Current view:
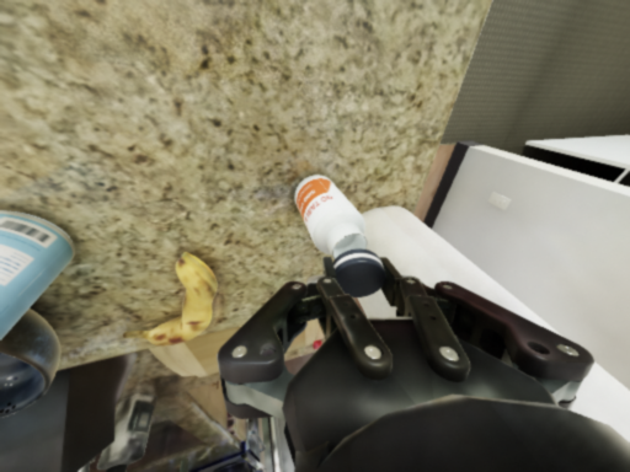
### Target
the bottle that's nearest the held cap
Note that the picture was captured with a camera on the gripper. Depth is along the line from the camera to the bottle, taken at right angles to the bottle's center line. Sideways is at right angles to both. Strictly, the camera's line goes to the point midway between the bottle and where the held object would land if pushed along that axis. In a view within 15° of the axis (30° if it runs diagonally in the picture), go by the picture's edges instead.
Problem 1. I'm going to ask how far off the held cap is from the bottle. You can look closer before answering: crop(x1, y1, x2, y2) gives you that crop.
crop(270, 200, 400, 330)
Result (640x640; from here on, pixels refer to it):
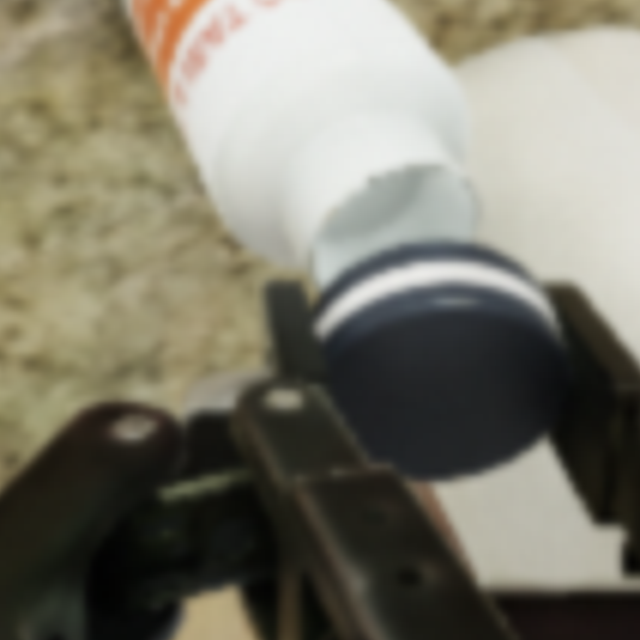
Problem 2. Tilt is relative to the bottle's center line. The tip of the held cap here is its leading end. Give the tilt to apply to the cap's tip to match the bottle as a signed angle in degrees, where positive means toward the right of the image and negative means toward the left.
-14°
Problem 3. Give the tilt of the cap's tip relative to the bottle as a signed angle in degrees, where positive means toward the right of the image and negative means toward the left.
+14°
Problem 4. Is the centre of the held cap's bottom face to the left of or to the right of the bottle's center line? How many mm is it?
left, 4.1 mm
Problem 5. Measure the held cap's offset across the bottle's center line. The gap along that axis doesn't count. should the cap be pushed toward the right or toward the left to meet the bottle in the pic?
toward the right
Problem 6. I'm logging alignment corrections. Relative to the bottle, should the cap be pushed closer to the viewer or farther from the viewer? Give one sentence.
It should be pushed closer to the viewer.
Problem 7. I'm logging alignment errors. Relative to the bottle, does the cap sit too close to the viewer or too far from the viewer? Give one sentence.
It sits too far from the viewer.
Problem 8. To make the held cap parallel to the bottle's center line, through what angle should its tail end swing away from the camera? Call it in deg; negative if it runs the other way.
10
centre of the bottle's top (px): [395, 240]
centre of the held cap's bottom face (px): [425, 333]
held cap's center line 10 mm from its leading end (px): [435, 380]
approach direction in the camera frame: [-0.29, -0.59, 0.76]
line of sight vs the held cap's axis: 46°
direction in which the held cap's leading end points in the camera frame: [0.00, -0.59, 0.81]
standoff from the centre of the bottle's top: 15.6 mm
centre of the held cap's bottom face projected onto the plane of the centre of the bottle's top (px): [385, 269]
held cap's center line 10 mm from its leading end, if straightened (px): [453, 379]
